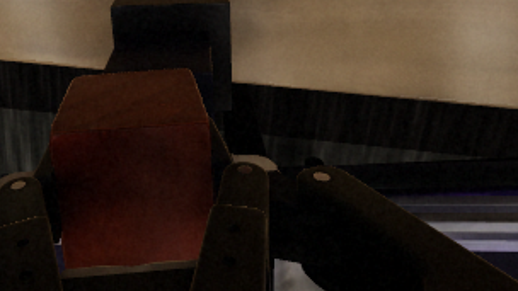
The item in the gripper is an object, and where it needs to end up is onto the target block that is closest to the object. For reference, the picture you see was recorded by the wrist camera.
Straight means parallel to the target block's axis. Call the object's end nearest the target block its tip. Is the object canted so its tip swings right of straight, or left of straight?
Left
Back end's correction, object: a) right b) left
b
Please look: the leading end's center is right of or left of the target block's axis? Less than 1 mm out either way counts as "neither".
left
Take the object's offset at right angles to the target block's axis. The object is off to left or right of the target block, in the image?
Left
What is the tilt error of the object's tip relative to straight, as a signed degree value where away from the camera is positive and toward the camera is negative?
+9°
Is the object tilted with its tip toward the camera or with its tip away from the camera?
It's tilted 9° with its tip away from the camera.
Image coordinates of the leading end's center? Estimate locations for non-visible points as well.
(136, 126)
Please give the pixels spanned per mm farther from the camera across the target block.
1.9
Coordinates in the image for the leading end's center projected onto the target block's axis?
(156, 134)
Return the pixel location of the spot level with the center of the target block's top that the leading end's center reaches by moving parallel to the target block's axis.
(139, 114)
